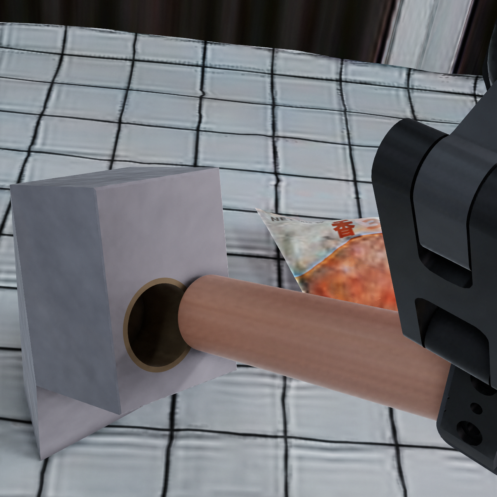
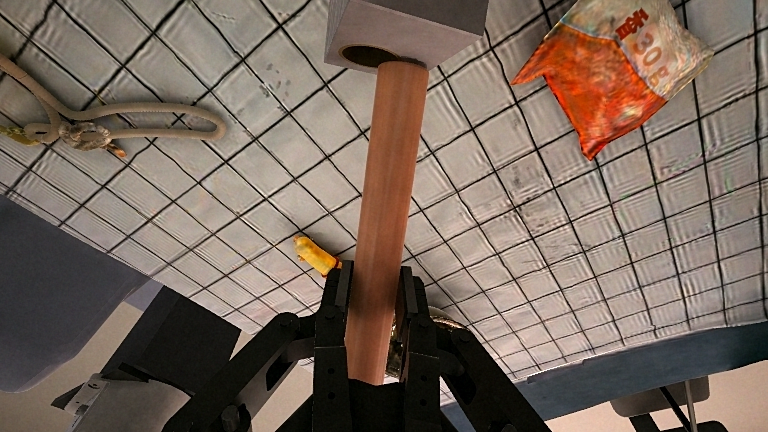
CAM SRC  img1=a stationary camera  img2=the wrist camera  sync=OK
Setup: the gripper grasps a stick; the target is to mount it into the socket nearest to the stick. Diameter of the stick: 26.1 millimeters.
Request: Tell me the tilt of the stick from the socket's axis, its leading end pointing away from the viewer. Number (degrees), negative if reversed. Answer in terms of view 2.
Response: -3
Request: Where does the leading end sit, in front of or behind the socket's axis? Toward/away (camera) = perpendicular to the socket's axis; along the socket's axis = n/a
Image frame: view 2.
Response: Behind
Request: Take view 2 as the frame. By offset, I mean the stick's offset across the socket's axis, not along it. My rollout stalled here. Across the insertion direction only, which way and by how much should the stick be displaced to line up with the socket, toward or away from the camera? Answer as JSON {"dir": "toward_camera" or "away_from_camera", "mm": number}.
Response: {"dir": "toward_camera", "mm": 4.4}
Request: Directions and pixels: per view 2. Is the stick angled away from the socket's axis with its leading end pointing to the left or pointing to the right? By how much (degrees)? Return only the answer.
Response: 0 degrees
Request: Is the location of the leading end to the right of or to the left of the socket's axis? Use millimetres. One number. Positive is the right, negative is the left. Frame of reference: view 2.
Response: 17.2
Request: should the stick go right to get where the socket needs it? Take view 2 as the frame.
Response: no
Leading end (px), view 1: (205, 312)
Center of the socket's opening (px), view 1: (161, 325)
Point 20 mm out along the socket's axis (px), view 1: (202, 333)
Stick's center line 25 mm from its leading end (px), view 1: (257, 325)
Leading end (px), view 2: (403, 68)
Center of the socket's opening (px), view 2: (370, 57)
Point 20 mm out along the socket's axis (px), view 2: (365, 99)
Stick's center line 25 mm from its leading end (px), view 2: (397, 119)
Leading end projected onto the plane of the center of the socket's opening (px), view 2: (404, 65)
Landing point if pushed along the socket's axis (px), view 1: (202, 311)
